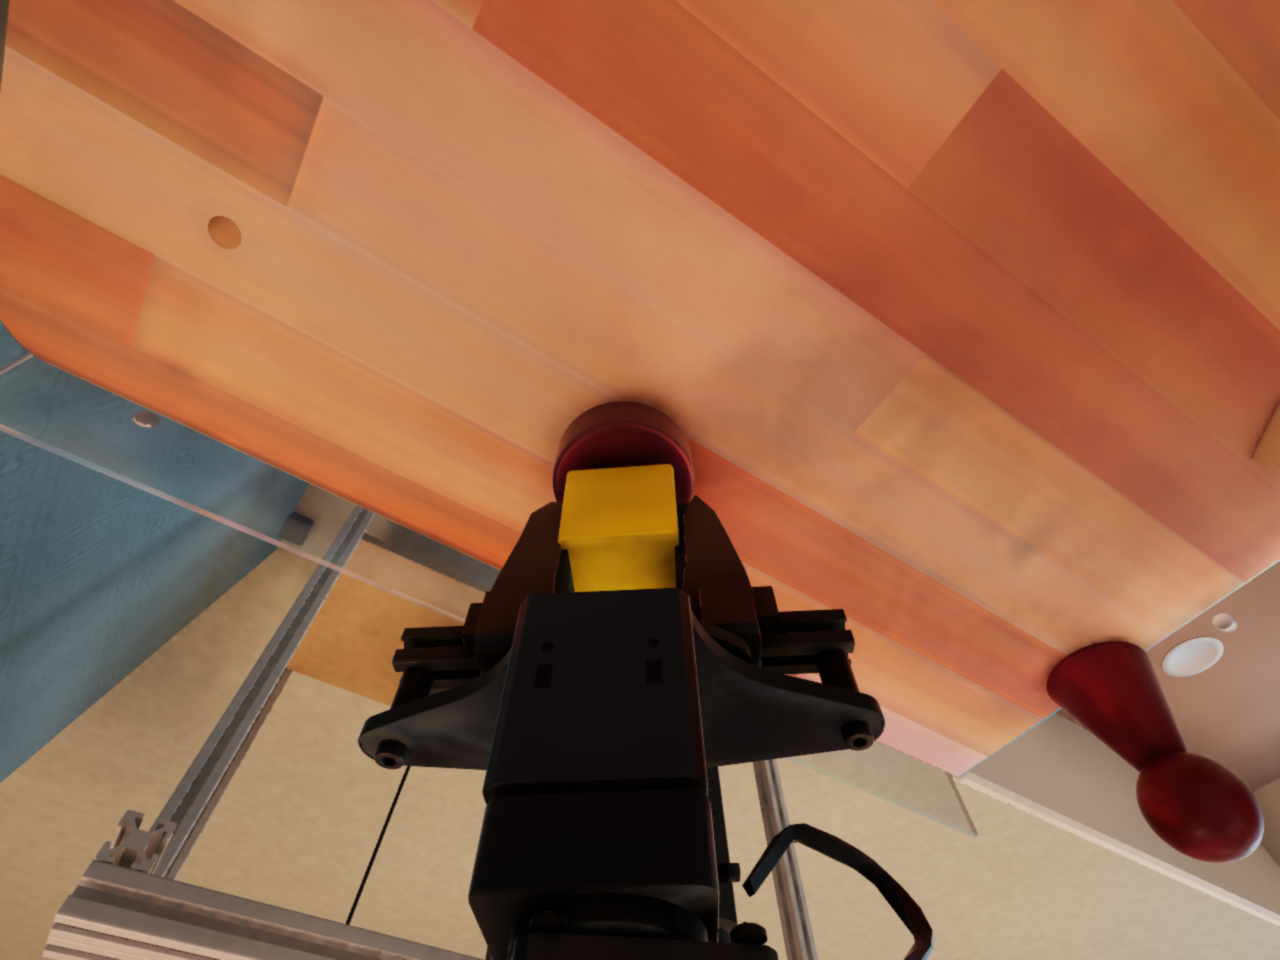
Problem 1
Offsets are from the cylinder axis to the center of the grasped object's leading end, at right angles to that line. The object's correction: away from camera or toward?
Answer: Toward the camera.
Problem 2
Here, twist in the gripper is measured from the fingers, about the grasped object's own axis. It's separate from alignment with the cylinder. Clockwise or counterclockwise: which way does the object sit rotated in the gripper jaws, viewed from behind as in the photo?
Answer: Counterclockwise
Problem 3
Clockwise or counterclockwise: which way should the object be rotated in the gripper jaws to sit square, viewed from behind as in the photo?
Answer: Clockwise
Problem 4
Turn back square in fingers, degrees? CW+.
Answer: +2°
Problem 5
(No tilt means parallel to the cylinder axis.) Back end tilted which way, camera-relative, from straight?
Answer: Away from the camera.
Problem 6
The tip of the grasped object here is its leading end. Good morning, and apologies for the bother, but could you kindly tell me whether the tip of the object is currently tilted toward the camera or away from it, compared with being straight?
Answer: Toward
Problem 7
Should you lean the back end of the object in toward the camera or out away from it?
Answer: toward
